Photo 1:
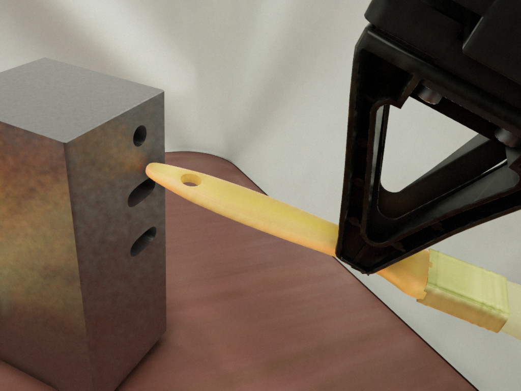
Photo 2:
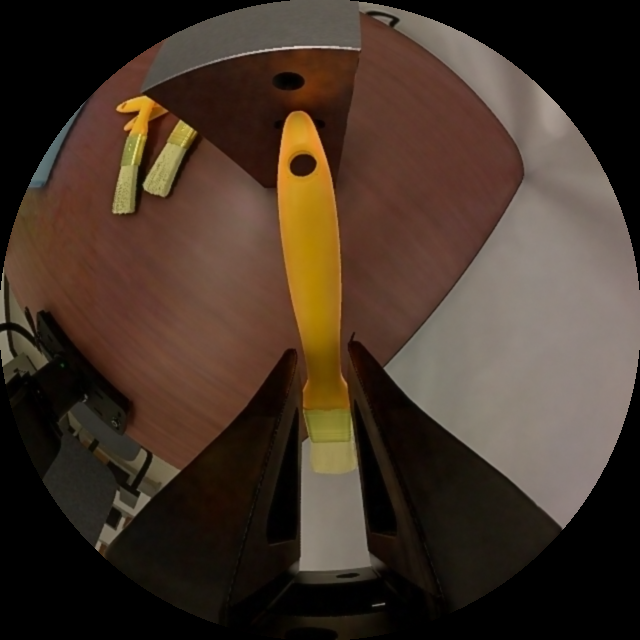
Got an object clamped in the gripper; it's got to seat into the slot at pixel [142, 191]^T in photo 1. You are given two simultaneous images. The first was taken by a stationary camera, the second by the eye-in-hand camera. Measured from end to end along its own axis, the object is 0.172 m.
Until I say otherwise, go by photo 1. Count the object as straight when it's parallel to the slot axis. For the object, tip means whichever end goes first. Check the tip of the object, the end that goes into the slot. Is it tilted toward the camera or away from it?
Toward the camera
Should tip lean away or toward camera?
away
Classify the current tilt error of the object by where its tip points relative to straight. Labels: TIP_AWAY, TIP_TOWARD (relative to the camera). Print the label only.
TIP_TOWARD
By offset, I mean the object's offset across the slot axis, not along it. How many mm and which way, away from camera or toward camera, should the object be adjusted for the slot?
5.6 mm away from the camera.
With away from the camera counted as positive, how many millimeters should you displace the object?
5.6 mm
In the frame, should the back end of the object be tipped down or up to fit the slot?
up
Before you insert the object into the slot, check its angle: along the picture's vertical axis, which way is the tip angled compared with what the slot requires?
Up
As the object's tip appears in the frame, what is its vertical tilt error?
Tip tilted up
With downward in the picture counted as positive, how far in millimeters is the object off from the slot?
-8.9 mm
